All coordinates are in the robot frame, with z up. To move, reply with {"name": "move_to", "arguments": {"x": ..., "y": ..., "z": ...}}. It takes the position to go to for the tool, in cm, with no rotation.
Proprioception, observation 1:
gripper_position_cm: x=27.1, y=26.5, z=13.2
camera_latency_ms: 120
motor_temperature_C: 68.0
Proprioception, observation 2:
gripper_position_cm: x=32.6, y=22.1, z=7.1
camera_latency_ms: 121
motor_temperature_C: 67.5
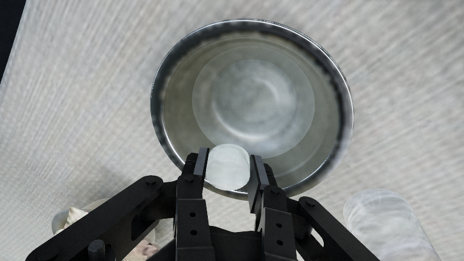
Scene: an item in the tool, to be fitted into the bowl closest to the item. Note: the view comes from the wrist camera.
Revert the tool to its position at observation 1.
{"name": "move_to", "arguments": {"x": 27.1, "y": 26.5, "z": 13.2}}
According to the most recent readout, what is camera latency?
121 ms
